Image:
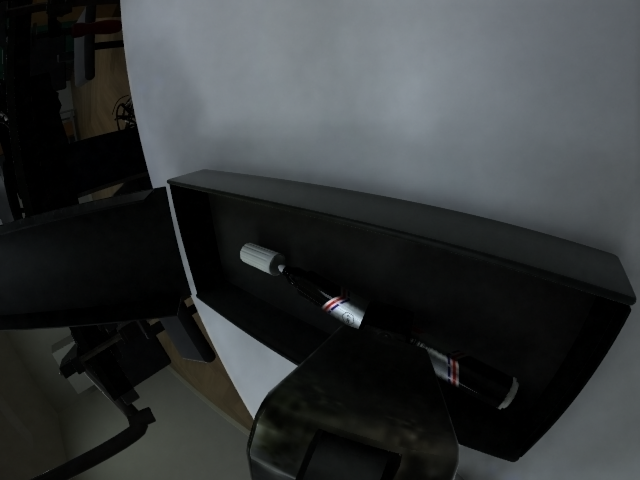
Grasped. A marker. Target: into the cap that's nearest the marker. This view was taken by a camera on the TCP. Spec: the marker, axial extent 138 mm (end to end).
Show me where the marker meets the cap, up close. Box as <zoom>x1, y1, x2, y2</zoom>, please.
<zoom>220, 200, 320, 300</zoom>
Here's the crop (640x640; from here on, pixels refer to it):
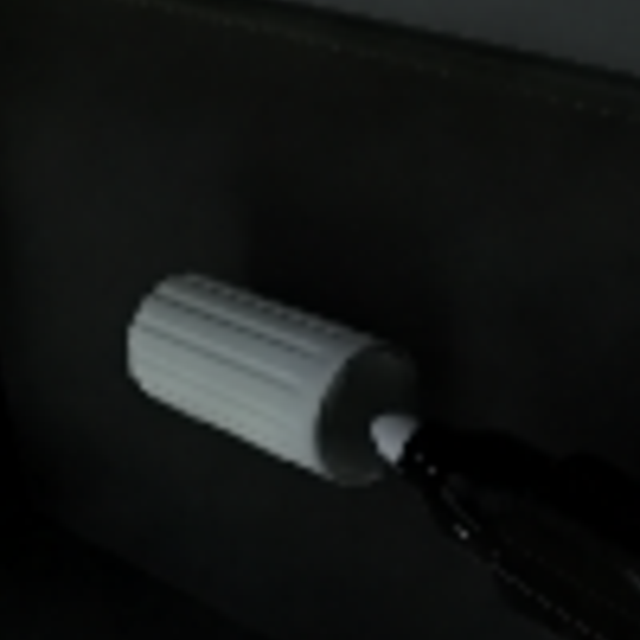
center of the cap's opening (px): (371, 415)
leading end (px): (376, 422)
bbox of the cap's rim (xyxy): [325, 353, 414, 475]
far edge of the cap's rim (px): (408, 430)
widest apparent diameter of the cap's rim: 127 px
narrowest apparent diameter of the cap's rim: 82 px
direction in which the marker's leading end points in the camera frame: [-0.77, -0.38, 0.51]
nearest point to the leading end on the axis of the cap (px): (389, 422)
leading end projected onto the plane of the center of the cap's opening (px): (358, 415)
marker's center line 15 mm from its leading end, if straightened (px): (501, 473)

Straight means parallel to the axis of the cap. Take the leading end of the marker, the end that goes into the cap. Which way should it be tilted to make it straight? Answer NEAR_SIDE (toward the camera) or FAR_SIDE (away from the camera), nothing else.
FAR_SIDE

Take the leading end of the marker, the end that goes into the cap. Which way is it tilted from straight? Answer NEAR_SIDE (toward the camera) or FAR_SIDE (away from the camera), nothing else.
NEAR_SIDE

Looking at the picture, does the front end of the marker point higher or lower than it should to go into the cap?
higher
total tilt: 9 degrees
